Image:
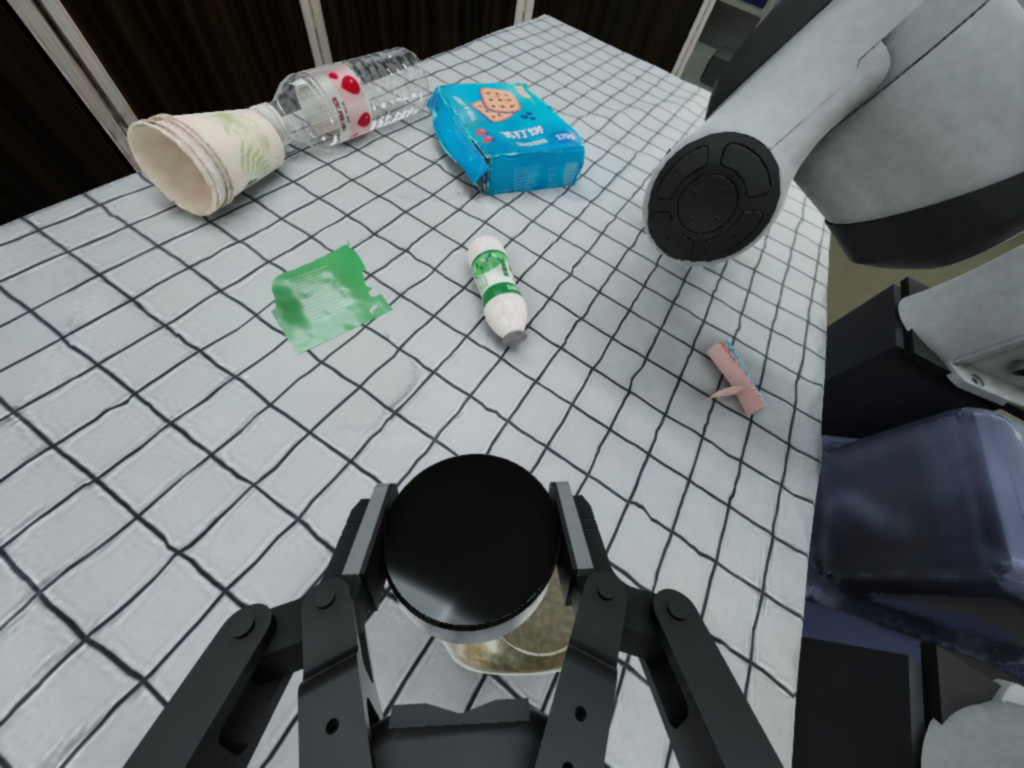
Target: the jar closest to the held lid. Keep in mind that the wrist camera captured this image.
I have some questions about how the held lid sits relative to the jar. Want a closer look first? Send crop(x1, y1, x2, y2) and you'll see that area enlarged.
crop(280, 340, 660, 720)
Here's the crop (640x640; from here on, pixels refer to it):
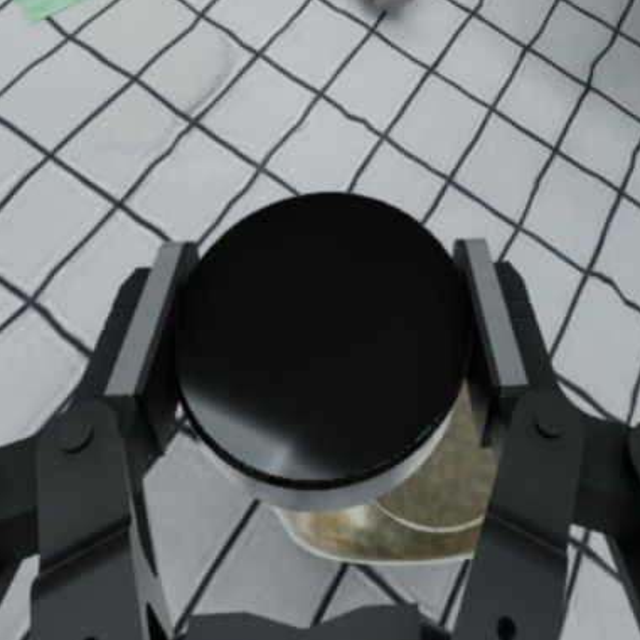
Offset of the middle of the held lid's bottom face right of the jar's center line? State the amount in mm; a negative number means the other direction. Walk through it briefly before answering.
Leading end at (326, 346), jar at (439, 406)
Gap along the axis ≈ 19.7 mm
Pushed straight on, it lands at (320, 351)
Its miss has a component of 119.2 px left
Scale that way ≈ 3.78 px/mm
Offset = 119.2 / 3.78 = 31.5 mm
=> -31.5
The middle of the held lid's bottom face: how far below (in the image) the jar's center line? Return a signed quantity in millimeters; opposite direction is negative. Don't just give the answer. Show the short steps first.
Leading end at (326, 346), jar at (439, 406)
Gap along the axis ≈ 19.7 mm
Pushed straight on, it lands at (320, 351)
Its miss has a component of 54.3 px up in the image
Scale that way ≈ 4.33 px/mm
Offset = 54.3 / 4.33 = 12.5 mm
=> -12.5
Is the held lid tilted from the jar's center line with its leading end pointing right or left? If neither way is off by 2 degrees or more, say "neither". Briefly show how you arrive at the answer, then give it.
Leading end at (326, 346)
10 mm back along its center line: (325, 326)
If it were straight, that would be at (330, 343)
The difference has a component of 5.1 px left
At about 4.56 px/mm, that's 5.1 / 4.56 = 1.1 mm
Its back end leans asin(1.1 / 10) = 6° that way, so its leading end points right
=> right
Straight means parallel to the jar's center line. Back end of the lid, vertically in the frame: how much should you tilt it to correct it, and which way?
19°, down
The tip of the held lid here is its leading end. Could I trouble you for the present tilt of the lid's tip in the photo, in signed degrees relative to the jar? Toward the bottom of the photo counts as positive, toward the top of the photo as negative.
+19°
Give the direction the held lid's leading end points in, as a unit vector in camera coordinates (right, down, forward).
[-0.05, 0.74, 0.67]
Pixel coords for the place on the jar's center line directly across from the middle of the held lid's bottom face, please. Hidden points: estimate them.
(460, 408)
